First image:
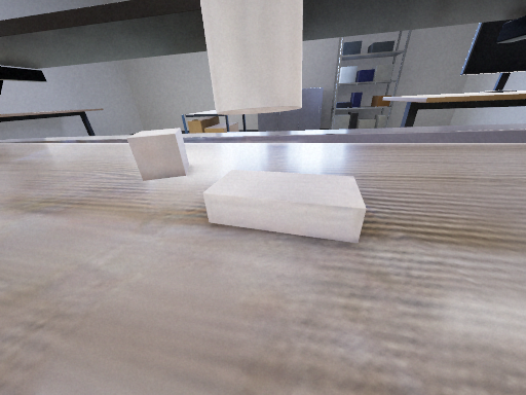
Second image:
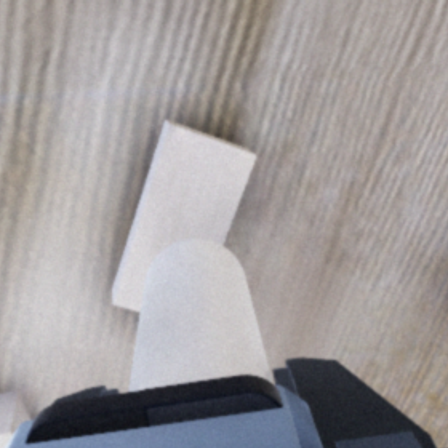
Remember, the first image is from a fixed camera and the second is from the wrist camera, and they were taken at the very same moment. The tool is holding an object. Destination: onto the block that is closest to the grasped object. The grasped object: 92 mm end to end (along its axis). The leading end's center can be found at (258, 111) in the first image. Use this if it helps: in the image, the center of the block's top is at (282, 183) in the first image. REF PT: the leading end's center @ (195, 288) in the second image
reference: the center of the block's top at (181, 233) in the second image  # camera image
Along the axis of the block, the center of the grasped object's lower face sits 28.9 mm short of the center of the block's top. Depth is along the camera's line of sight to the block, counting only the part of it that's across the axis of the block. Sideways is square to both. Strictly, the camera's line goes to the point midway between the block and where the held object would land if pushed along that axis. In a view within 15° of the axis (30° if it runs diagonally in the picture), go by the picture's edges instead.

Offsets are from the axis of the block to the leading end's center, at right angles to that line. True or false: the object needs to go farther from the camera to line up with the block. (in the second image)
False
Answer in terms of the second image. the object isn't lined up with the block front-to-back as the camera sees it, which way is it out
back, away from the camera
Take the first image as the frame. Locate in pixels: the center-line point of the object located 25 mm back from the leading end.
(253, 21)
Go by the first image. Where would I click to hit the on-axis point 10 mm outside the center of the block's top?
(282, 161)
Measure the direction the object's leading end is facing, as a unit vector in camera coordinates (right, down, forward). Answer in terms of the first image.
[0.06, 0.93, 0.36]
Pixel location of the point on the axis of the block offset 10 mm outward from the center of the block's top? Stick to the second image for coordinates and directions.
(185, 241)
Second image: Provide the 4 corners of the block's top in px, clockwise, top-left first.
(169, 123), (258, 155), (192, 328), (111, 305)
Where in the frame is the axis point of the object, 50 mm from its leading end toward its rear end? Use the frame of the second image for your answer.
(199, 366)
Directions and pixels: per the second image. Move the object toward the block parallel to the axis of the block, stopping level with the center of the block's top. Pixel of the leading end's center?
(184, 259)
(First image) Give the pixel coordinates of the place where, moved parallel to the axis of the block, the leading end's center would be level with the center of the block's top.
(262, 185)
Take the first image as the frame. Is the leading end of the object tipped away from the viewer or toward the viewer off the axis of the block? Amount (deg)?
toward, 6 deg
